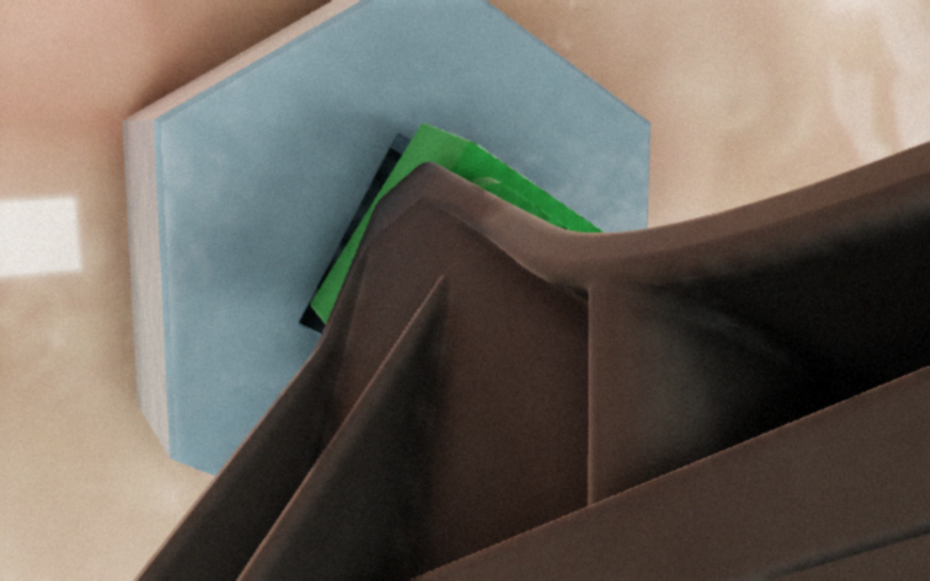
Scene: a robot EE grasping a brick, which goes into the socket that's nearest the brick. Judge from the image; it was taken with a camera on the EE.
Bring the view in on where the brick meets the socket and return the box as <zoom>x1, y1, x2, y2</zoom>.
<zoom>160, 51, 690, 581</zoom>
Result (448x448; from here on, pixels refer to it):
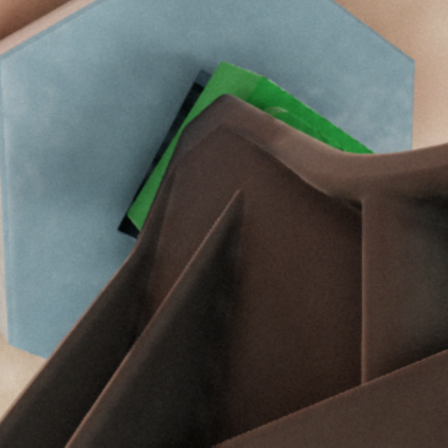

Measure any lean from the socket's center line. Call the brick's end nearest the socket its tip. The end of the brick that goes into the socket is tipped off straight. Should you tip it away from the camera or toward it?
toward

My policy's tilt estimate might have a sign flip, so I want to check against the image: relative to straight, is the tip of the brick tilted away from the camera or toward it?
The tip is tilted away from the camera.

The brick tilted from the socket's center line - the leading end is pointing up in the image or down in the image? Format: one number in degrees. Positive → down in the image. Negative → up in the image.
-9

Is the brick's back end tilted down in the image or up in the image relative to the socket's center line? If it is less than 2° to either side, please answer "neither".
down

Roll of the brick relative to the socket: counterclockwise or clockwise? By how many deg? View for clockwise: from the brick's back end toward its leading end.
1° clockwise

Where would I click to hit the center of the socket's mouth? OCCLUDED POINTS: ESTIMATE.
[231, 190]

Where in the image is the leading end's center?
[243, 179]

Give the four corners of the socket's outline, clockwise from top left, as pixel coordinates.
[201, 68], [334, 152], [260, 302], [115, 231]

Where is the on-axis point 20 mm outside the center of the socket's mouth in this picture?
[282, 206]

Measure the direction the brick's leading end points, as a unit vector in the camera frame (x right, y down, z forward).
[-0.37, -0.28, 0.88]

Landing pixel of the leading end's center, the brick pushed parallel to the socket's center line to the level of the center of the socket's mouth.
[236, 177]
